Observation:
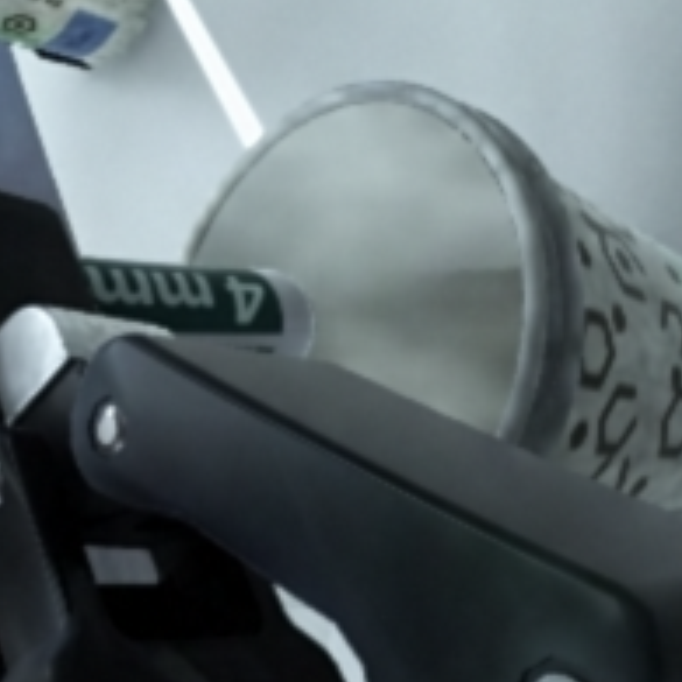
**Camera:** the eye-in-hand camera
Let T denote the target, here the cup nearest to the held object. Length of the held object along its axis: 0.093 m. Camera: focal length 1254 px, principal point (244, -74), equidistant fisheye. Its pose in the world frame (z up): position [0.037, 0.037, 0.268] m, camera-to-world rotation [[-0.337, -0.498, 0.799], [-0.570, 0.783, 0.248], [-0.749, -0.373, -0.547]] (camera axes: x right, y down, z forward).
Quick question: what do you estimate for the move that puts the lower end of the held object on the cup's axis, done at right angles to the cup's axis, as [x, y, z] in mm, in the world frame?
[-0.9, -0.2, 0.0]

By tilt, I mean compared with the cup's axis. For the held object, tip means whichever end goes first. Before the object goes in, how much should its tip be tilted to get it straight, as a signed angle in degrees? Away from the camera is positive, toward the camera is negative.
-11°

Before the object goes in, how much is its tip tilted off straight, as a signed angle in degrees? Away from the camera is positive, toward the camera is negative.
+11°

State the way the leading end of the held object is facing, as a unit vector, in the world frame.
[0.23, 0.00, -0.97]

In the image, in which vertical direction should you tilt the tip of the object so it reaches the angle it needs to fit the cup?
Down

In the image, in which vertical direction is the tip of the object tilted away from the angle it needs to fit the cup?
Up

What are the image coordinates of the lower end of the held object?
(280, 325)

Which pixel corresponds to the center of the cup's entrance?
(316, 336)

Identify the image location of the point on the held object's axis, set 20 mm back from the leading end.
(195, 323)

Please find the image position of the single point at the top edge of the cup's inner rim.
(374, 92)

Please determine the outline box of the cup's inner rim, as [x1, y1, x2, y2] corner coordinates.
[159, 95, 521, 588]

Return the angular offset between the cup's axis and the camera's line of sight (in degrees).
47°

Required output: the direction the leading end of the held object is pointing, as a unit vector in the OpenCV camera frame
[0.65, 0.24, 0.72]

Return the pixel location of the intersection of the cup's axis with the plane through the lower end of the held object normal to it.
(282, 328)

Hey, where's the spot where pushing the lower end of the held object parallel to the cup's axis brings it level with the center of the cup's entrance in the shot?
(314, 333)
